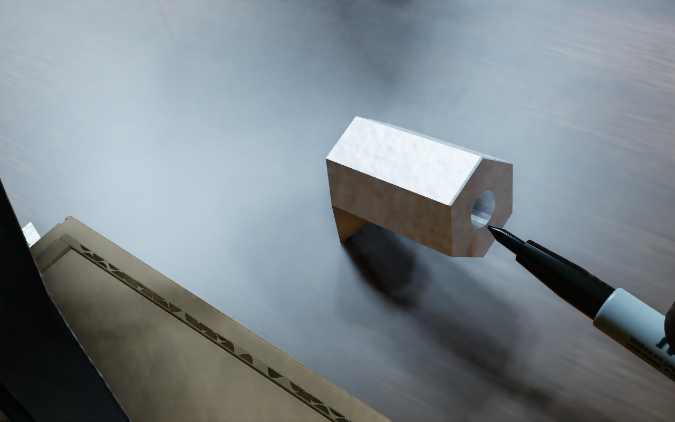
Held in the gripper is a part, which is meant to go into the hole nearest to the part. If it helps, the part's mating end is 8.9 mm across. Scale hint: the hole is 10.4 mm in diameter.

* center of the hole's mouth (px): (483, 209)
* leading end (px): (488, 226)
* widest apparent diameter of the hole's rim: 40 px
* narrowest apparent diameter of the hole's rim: 21 px
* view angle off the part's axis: 73°
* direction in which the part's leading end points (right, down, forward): [-0.72, -0.53, 0.45]
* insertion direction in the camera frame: [-0.70, -0.31, 0.65]
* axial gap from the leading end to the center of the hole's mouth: 0.0035 m
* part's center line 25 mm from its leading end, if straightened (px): (574, 260)
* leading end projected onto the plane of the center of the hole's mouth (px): (477, 222)

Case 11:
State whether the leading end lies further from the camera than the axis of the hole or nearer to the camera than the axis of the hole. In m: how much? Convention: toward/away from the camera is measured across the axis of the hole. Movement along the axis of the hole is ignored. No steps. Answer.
0.0005 m nearer

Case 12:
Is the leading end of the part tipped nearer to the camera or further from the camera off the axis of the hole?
nearer

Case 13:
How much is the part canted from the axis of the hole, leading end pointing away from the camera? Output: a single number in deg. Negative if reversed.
-12

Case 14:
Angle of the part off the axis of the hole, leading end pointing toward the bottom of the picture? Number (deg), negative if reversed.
-12

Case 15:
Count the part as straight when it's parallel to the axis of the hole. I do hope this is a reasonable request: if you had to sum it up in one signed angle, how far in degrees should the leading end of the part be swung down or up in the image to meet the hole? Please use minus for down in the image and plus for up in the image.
-12°

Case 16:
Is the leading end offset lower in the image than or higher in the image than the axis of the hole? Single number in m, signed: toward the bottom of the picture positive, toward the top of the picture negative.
0.0037
